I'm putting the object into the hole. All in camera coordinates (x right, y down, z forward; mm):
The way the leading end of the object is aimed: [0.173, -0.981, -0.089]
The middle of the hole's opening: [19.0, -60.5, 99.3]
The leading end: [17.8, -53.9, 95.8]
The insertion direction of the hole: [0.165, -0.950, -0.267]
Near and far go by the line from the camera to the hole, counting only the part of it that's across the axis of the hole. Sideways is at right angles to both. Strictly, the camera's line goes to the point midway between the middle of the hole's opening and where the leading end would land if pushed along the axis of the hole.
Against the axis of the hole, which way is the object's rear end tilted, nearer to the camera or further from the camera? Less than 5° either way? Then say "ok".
Nearer
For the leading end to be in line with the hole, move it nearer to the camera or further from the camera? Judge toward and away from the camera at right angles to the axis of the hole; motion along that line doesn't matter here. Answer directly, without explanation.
Further
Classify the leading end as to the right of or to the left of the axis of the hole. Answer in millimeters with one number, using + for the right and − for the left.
+0.3
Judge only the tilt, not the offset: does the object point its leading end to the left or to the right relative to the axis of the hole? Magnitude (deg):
1° left
